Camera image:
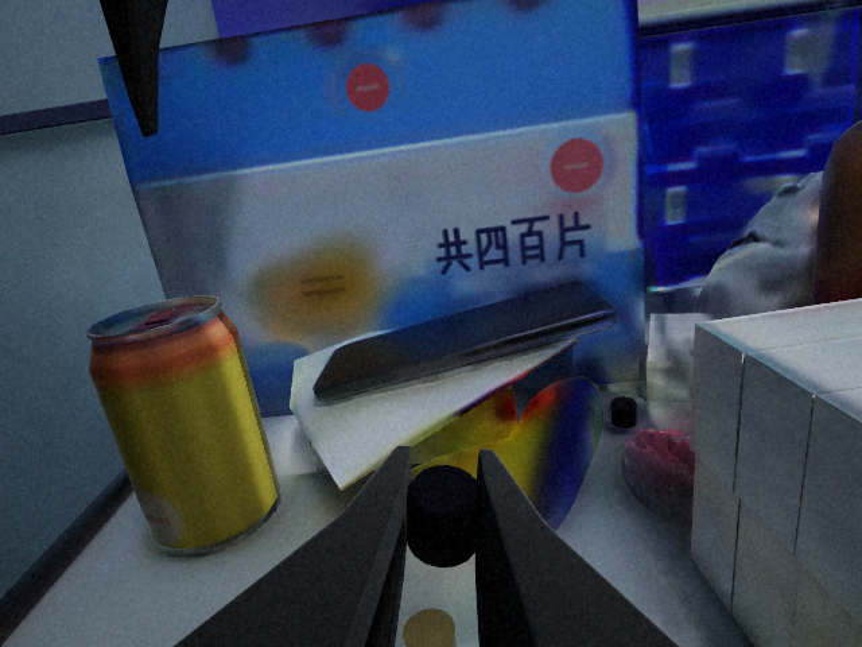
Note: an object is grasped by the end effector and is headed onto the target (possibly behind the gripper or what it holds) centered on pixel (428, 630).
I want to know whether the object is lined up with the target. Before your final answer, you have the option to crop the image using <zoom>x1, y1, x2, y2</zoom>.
<zoom>330, 417, 560, 647</zoom>
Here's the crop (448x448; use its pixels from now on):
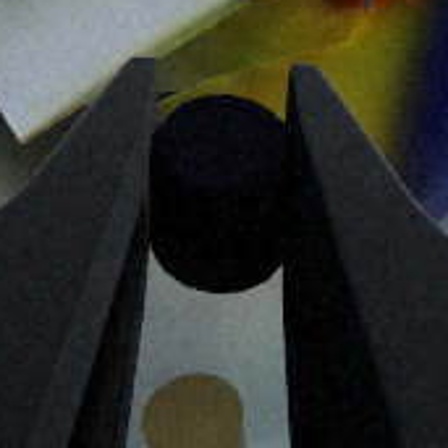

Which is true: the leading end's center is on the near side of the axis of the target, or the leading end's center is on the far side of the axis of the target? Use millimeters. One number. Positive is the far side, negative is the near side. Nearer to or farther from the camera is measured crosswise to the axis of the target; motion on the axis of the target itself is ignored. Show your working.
Leading end at (219, 237), target at (192, 416)
Gap along the axis ≈ 21.1 mm
Pushed straight on, it lands at (243, 387)
Its miss has a component of 17.1 px to the far side
Scale that way ≈ 7.52 px/mm
Offset = 17.1 / 7.52 = 2.3 mm
So: 2.3

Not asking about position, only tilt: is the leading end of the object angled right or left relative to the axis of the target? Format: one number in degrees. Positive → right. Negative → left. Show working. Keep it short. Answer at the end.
Leading end at (219, 237)
10 mm back along its center line: (222, 167)
If it were straight, that would be at (206, 159)
The difference has a component of 13.9 px right
At about 9.66 px/mm, that's 13.9 / 9.66 = 1.4 mm
Its upper end leans asin(1.4 / 10) = 8° that way, so its leading end points left
So: -8

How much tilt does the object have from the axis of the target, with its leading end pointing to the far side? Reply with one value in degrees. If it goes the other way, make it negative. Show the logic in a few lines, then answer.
If it were straight, the object would be seen about 50° from end-on
It's seen about 41° from end-on
Its upper end leans 50 - 41 = 9° to the near side, so its leading end points to the far side
So: 9

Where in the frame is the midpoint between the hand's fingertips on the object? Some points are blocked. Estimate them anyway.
(222, 102)

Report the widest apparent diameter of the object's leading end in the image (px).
142

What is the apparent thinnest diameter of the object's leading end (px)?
113

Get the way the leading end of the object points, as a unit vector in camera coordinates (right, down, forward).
[-0.02, 0.89, 0.45]

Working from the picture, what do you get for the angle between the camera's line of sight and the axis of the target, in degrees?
42

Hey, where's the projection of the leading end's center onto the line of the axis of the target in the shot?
(163, 264)

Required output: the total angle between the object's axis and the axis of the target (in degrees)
12
